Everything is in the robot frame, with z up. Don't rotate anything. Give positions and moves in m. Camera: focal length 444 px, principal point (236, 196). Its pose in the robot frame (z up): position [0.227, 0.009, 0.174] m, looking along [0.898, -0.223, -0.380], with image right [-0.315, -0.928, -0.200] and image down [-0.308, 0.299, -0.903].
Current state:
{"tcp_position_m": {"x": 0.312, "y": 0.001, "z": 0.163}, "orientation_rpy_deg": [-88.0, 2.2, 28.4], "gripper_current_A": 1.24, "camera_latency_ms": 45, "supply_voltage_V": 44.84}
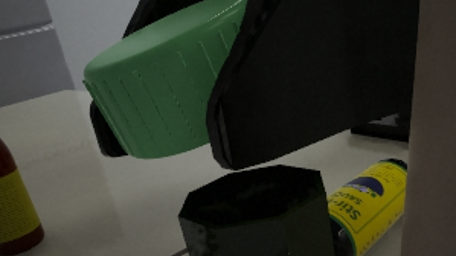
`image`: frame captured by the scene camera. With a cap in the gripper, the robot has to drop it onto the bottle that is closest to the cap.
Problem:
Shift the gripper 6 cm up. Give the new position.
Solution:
{"x": 0.312, "y": 0.001, "z": 0.223}

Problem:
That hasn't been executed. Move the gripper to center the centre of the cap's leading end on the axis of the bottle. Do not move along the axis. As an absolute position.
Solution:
{"x": 0.302, "y": -0.003, "z": 0.163}
